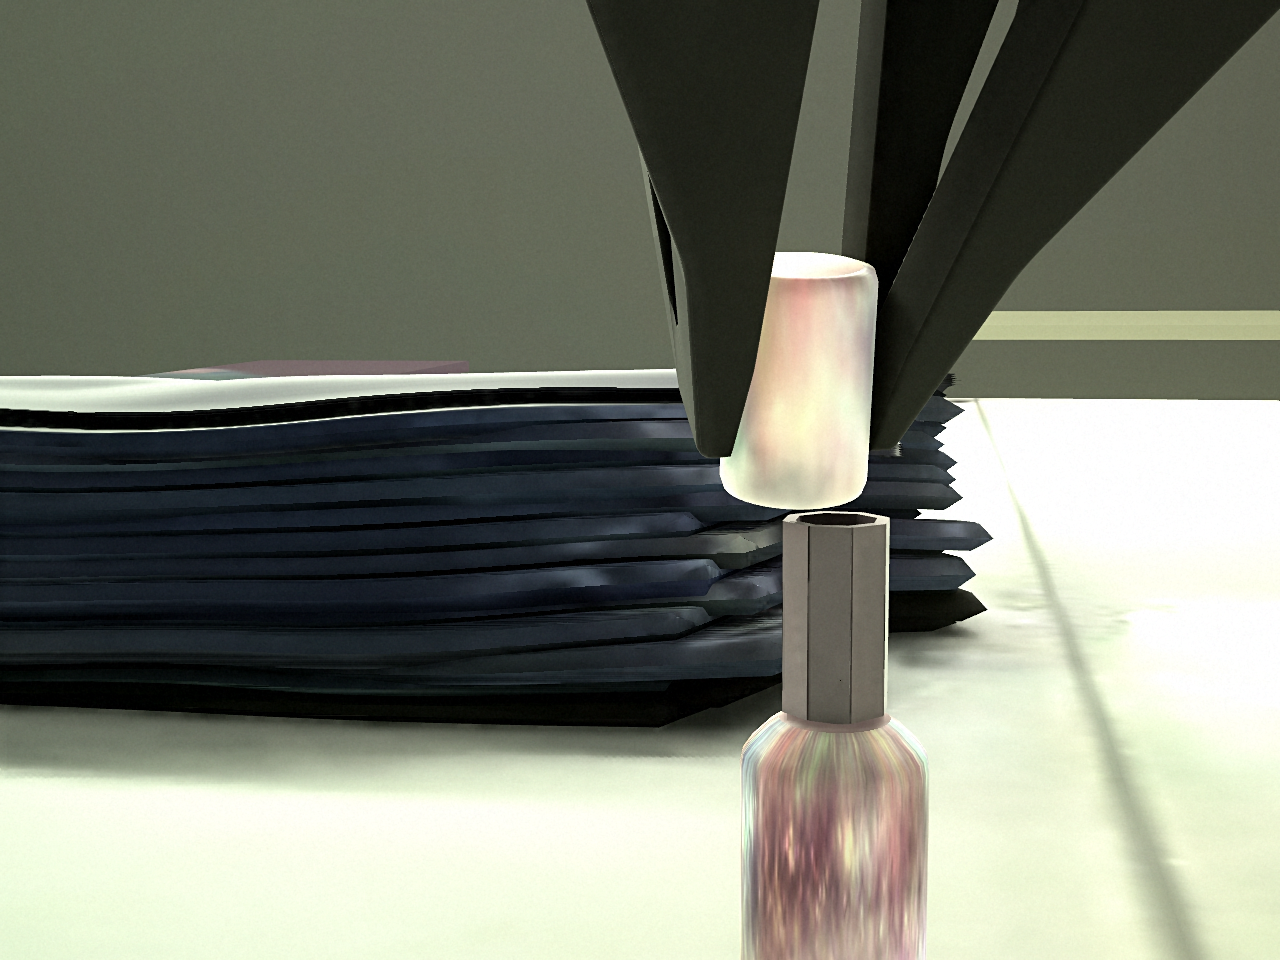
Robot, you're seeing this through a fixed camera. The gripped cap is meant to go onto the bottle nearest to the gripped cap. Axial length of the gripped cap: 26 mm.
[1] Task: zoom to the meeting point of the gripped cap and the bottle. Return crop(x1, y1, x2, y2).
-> crop(440, 100, 910, 570)
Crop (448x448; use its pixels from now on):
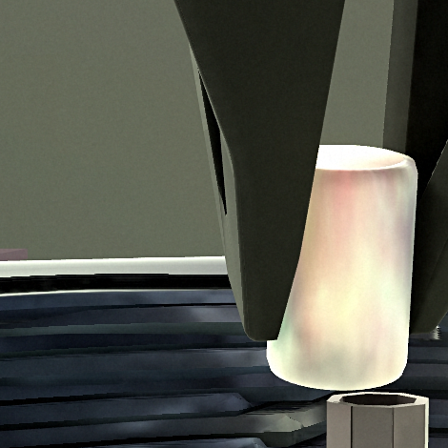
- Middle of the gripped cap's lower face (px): (336, 369)
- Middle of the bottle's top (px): (378, 399)
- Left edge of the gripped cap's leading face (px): (266, 366)
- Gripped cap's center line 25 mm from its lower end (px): (344, 164)
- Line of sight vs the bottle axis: 81°
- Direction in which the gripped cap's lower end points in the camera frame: [-0.01, 0.94, 0.34]
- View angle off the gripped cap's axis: 70°
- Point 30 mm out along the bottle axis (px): (380, 151)
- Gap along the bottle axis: 4.1 mm
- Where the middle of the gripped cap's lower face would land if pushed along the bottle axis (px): (335, 402)
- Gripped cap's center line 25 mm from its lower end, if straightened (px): (337, 160)

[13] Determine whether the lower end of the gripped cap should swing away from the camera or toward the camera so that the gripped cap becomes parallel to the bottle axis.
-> Toward

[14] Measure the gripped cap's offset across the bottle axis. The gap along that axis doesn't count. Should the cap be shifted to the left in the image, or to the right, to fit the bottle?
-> It should be shifted to the right.

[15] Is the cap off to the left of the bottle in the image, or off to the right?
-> It's off to the left.

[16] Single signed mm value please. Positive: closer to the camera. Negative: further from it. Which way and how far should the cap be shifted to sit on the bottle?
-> -2.8

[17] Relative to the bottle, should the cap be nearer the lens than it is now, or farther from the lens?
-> Farther

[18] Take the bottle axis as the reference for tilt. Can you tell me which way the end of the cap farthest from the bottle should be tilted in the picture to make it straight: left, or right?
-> Left

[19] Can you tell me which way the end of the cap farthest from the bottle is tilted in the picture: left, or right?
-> Right
